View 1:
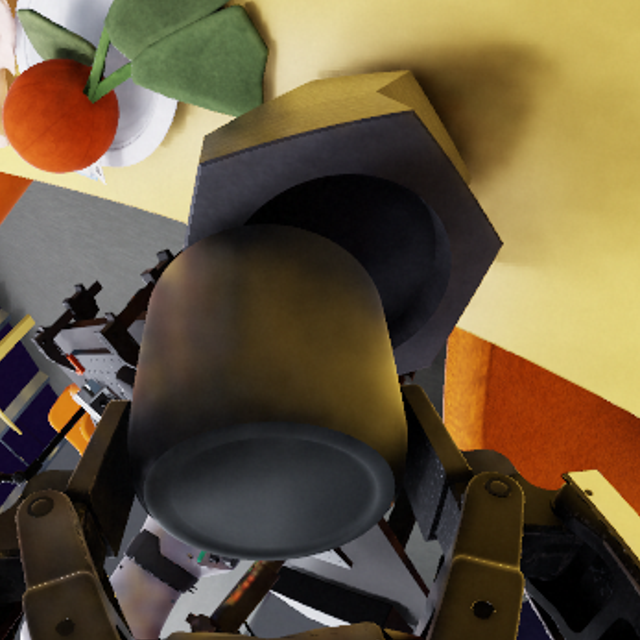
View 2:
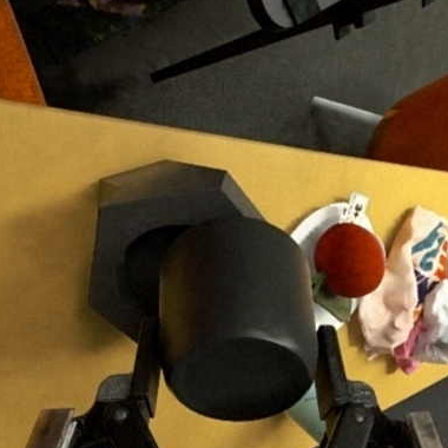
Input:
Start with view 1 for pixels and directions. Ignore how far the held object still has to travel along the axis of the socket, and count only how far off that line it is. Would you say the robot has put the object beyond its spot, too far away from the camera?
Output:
Yes

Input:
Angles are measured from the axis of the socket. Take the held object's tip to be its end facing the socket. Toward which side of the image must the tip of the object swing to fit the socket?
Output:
Left

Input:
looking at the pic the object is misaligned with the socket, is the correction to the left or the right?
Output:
to the right

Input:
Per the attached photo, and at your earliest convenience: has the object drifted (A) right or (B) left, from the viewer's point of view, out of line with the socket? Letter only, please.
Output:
B

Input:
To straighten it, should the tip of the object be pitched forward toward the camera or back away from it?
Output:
The tip should be pitched forward toward the camera.

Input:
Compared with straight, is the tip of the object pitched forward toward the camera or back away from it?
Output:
The tip is pitched back away from the camera.
